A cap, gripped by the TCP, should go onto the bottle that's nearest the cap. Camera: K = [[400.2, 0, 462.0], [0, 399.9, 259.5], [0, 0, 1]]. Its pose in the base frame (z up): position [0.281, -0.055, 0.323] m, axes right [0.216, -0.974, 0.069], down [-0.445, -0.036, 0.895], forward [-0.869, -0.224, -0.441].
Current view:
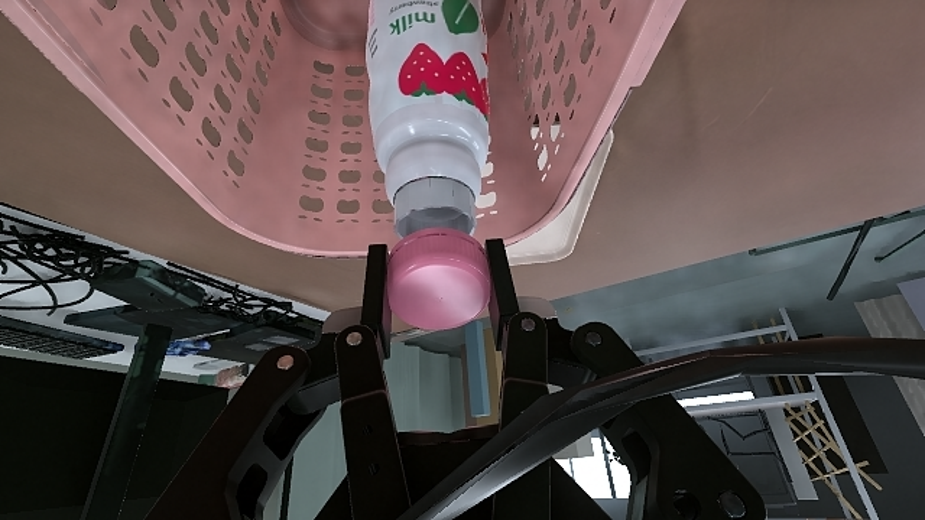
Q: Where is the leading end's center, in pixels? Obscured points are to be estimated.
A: (438, 268)

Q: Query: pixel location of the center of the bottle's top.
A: (435, 229)

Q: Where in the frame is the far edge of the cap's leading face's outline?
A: (439, 302)

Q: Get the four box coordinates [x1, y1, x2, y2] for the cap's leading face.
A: [386, 227, 488, 302]

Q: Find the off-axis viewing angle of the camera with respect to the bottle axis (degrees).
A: 59°

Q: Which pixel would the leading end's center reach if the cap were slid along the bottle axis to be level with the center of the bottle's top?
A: (436, 228)

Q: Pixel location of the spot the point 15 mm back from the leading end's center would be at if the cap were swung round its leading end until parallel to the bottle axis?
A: (439, 304)

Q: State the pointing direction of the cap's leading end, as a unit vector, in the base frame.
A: [-0.38, -0.06, -0.92]

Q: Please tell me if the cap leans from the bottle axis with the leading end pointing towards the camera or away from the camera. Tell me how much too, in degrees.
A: Away, 23°

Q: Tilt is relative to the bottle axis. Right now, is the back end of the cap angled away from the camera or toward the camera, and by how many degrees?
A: Toward the camera, 23 degrees

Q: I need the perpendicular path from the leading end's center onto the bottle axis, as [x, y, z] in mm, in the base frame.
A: [-0.2, 0.2, 0.0]
